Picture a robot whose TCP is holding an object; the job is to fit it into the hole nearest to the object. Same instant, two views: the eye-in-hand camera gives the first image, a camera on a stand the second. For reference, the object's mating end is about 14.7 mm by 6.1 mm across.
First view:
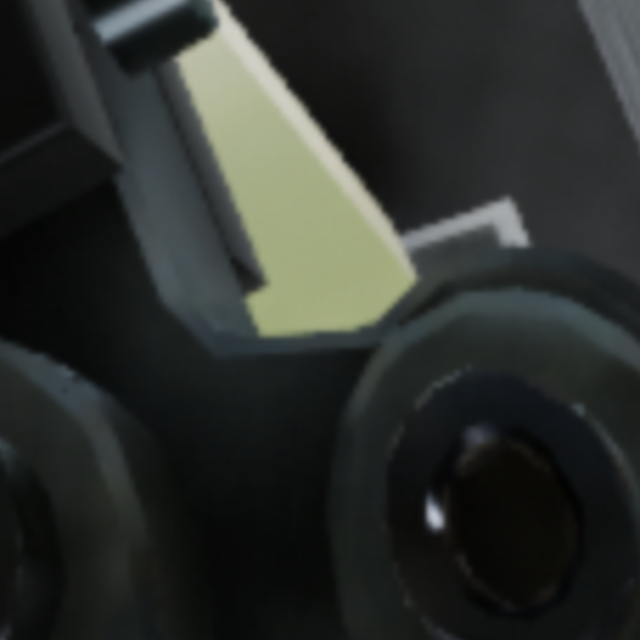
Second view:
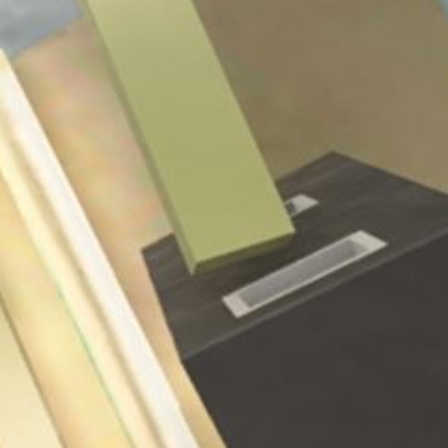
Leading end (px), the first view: [331, 299]
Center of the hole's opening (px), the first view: [423, 315]
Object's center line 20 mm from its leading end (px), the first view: [255, 209]
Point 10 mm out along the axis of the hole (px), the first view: [399, 342]
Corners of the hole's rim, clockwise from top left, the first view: [305, 284], [497, 219], [546, 348], [349, 412]
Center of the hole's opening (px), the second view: [300, 272]
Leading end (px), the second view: [243, 256]
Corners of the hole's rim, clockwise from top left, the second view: [236, 293], [351, 237], [370, 250], [247, 309]
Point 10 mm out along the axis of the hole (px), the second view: [269, 210]
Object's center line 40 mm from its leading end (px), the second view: [142, 23]
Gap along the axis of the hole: 5 mm
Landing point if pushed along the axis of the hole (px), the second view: [258, 285]
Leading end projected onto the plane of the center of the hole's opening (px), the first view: [344, 287]
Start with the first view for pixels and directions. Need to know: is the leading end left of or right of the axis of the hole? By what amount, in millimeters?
Left, 7 mm
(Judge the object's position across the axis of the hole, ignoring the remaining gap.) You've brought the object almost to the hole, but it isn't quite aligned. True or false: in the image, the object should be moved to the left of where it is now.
False
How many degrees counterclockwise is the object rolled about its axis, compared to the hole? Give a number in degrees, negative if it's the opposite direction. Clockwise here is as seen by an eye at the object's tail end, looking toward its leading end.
10
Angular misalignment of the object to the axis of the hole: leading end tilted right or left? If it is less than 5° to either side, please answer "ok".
ok
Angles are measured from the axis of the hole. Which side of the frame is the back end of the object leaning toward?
Left
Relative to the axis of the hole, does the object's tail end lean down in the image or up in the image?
Up
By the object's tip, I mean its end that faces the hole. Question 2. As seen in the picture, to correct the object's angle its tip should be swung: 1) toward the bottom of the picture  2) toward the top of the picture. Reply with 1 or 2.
2
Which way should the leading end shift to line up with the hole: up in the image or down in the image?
Down
